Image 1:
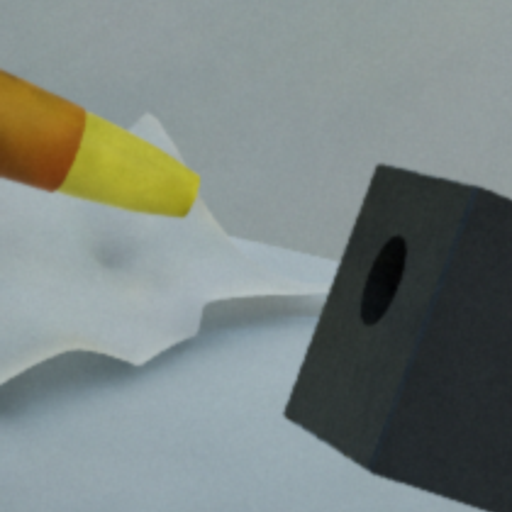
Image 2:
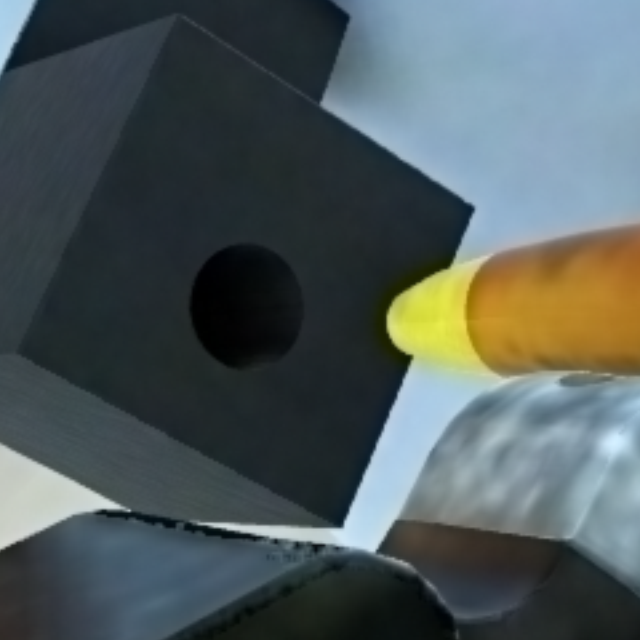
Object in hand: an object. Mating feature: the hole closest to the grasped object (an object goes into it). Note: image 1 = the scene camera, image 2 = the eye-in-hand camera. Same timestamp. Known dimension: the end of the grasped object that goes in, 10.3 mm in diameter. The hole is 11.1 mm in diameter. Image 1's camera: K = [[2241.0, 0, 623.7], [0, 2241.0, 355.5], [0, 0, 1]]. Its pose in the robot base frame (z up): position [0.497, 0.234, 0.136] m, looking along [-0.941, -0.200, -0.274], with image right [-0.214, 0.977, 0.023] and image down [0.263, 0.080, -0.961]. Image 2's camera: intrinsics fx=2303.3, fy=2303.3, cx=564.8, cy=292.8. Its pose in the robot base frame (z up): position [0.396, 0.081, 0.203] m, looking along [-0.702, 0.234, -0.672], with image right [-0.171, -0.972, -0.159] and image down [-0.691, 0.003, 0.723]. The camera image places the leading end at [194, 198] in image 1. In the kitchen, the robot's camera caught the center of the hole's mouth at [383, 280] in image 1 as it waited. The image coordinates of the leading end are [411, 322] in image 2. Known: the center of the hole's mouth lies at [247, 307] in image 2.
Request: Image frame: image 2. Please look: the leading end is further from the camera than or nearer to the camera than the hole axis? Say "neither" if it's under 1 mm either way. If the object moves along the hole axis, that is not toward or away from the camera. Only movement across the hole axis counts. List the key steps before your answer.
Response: Image 2: leading end at [411, 322], hole at [247, 307]
Image 1: leading end at [194, 198], hole at [383, 280]
Let g be the gap along the axis, d the offset away from image 2's camera, and s the offset downward in image 2
s ≈ 2.7 mm
In image 2 it looks 12.7 mm out along the axis: 0.48 g + 0.88 d - 0.01 s = 12.7
In image 1 it looks 22.8 mm out along the axis: 0.94 g + 0.28 d + 0.18 s = 22.8
Solving: g = 23.2 mm, d = 1.8 mm
Answer: further
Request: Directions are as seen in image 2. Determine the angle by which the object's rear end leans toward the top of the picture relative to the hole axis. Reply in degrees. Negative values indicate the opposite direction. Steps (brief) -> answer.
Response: Leading end at [411, 322]
20 mm back along its center line: [559, 310]
If it were straight, that would be at [559, 309]
The difference has a component of 0.8 px toward the bottom of the picture
At about 13.77 px/mm, that's 0.8 / 13.77 = 0.1 mm
Its rear end leans asin(0.1 / 20) = 0° that way
Answer: 0
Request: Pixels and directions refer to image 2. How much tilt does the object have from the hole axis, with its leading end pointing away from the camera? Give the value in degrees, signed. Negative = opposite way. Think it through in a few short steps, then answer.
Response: Leading end at [411, 322]
20 mm back along its center line: [559, 310]
If it were straight, that would be at [559, 309]
The difference has a component of 0.7 px further from the camera
At about 11.11 px/mm, that's 0.7 / 11.11 = 0.1 mm
Its rear end leans asin(0.1 / 20) = 0° that way
Answer: 0
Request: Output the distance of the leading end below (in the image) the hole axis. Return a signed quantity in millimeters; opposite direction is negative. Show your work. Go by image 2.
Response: Leading end at [411, 322], hole at [247, 307]
Gap along the axis ≈ 23.1 mm
Pushed straight in, it lands at [270, 335]
Its miss has a component of 30.4 px toward the bottom of the picture
Scale that way ≈ 11.44 px/mm
Offset = 30.4 / 11.44 = 2.7 mm
Answer: 2.7
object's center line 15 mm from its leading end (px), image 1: [66, 150]
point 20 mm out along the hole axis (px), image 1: [222, 220]
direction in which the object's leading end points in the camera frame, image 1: [0.84, 0.32, 0.43]
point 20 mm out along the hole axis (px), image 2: [367, 293]
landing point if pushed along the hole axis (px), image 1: [378, 267]
